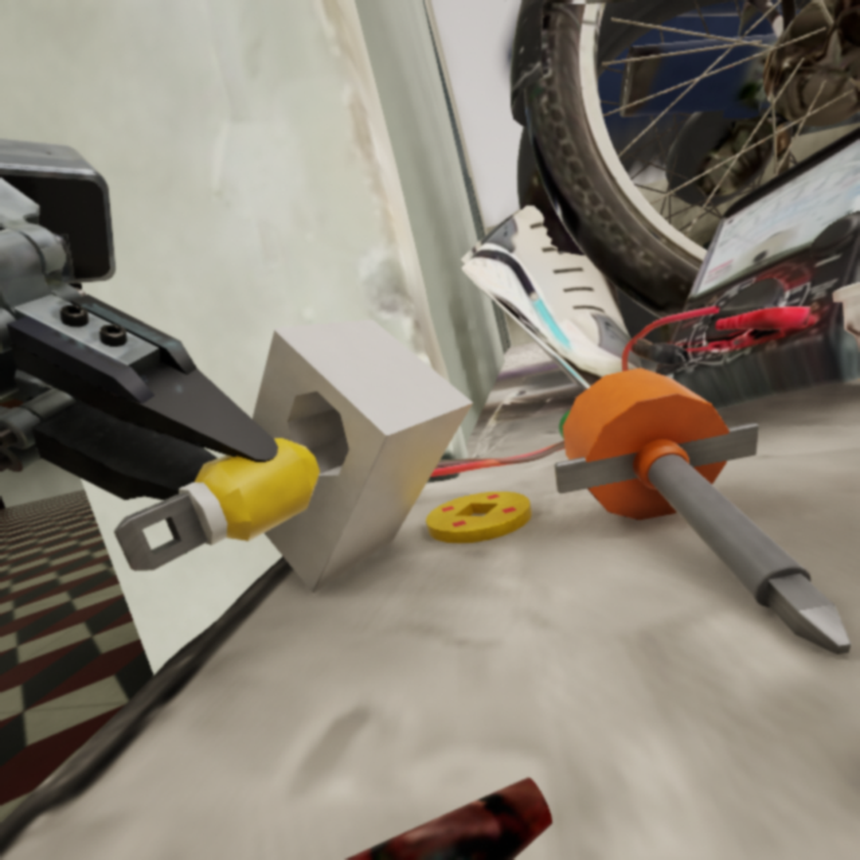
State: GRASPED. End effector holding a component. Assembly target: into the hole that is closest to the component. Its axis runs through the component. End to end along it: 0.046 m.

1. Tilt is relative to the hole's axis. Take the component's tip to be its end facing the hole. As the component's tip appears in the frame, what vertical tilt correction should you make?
Tip tilted down
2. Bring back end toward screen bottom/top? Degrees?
Toward screen top, 4°
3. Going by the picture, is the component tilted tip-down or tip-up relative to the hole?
tip-up
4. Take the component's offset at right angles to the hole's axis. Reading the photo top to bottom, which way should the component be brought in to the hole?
Toward the top
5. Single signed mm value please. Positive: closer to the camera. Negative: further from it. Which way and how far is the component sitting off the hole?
4
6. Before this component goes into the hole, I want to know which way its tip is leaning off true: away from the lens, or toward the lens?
Toward the lens
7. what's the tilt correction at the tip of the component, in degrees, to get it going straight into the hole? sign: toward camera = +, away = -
-5°
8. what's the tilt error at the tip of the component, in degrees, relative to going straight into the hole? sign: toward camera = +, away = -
+5°
